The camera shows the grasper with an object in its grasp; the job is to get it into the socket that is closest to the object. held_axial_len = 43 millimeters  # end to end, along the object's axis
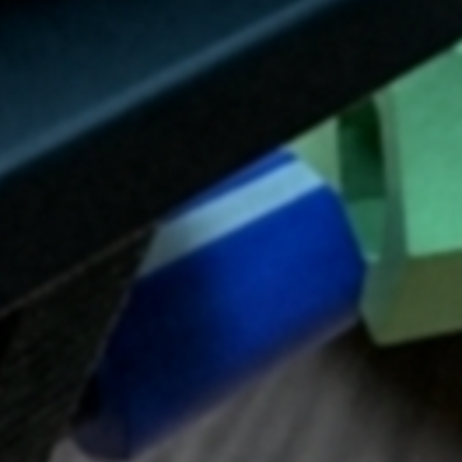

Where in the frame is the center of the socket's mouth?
(360, 163)

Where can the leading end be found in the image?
(305, 237)

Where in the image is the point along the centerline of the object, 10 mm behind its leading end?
(209, 289)

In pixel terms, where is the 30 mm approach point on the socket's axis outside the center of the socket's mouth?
(0, 209)

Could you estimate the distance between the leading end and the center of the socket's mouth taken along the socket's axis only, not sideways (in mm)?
5.4

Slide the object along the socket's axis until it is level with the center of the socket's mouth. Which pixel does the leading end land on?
(364, 228)

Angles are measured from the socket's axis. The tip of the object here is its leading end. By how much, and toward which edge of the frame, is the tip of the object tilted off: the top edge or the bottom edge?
18° toward the top edge

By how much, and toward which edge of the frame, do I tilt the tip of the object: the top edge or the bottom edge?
18° toward the bottom edge

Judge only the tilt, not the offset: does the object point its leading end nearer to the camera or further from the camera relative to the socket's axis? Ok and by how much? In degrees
19° further

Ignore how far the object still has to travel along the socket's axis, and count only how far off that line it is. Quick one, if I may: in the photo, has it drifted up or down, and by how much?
Down, 6.1 mm
